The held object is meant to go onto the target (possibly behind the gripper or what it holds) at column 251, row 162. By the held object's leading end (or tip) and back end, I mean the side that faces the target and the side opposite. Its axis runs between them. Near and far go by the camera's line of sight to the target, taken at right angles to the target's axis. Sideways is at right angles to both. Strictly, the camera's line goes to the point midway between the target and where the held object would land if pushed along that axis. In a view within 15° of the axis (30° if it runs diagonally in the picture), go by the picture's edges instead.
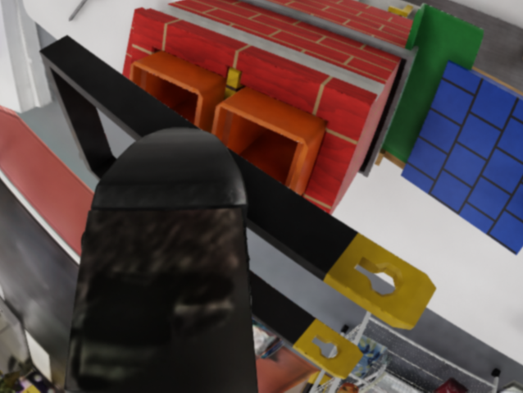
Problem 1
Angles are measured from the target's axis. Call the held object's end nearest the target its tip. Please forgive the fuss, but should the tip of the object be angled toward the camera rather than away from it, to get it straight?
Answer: No

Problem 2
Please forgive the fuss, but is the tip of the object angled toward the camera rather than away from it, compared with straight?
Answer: Yes
